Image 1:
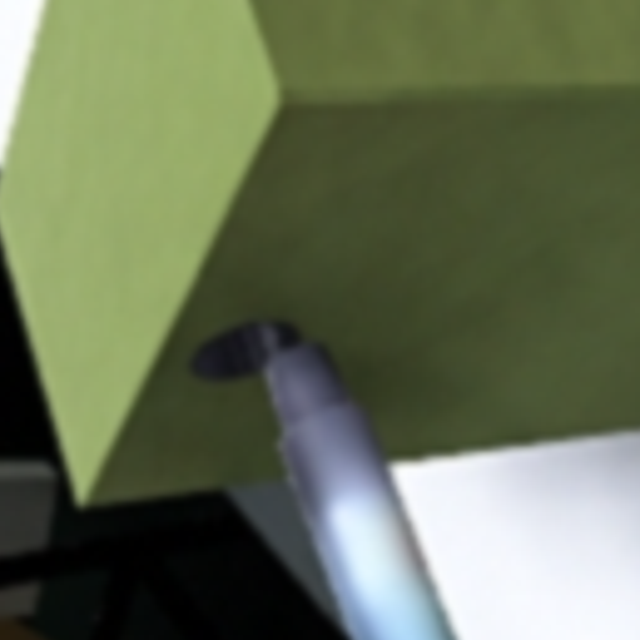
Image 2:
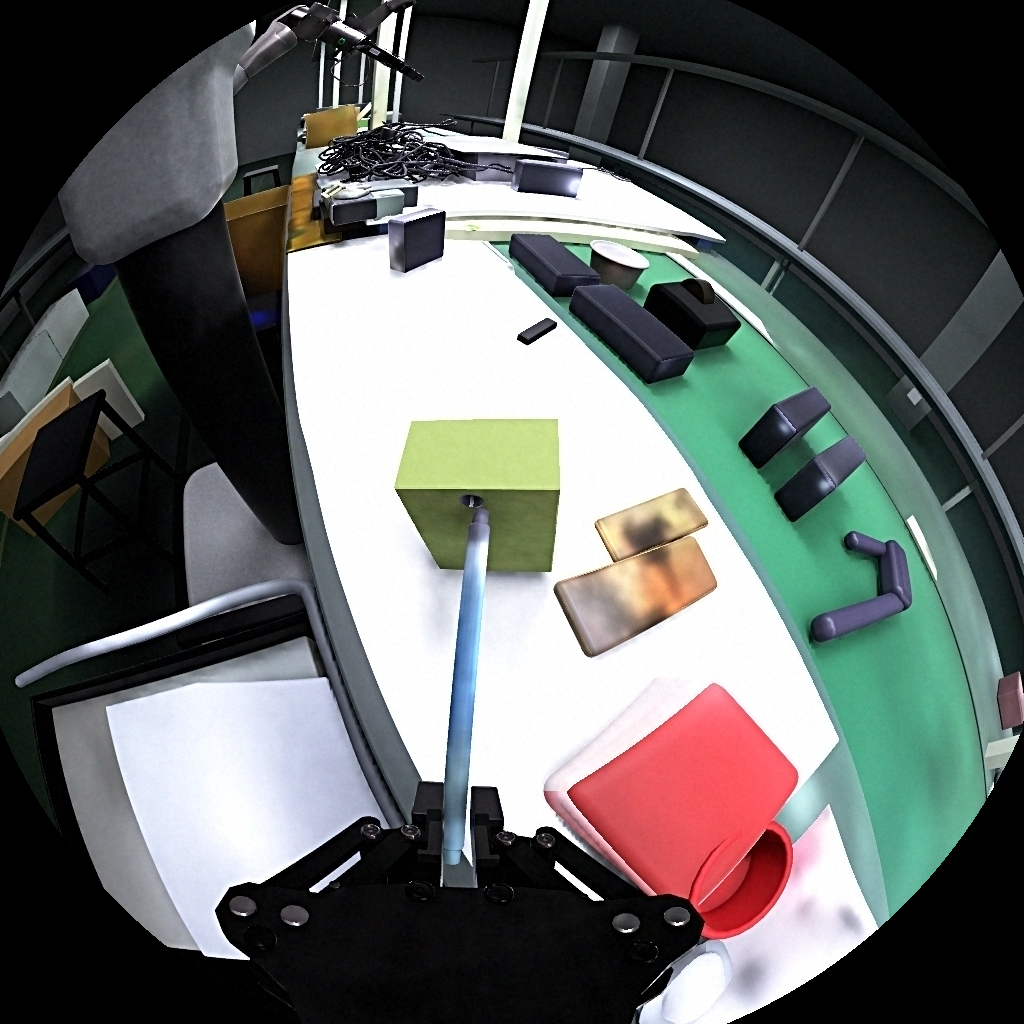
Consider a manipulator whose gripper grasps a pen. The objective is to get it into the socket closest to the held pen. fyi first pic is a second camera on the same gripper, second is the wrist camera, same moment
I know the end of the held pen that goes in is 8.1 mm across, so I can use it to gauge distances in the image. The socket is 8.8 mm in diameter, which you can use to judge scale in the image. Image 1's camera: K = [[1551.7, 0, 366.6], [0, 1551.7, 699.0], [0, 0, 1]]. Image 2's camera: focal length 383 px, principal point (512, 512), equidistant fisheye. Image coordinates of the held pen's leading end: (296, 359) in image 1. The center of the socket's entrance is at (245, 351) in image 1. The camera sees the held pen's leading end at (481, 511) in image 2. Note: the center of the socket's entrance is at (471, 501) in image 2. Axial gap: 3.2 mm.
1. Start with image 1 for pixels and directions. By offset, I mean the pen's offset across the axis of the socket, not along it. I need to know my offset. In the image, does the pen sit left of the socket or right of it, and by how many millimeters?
Right of it, 3.9 mm
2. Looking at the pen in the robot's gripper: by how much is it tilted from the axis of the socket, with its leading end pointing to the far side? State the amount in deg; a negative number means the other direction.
-3
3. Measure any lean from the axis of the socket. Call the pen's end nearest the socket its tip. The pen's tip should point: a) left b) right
b
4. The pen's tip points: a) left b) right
a
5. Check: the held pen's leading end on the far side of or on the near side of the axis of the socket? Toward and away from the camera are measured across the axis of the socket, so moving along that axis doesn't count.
Near side
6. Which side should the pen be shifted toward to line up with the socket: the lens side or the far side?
the far side
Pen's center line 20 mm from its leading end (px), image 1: (378, 573)
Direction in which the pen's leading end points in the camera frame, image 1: [-0.35, -0.92, 0.16]
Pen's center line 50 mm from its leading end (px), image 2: (467, 641)
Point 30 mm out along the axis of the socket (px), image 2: (463, 573)
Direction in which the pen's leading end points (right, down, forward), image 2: [0.07, -0.89, 0.45]
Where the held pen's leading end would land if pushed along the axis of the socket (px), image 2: (482, 504)
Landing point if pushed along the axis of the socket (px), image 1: (285, 326)
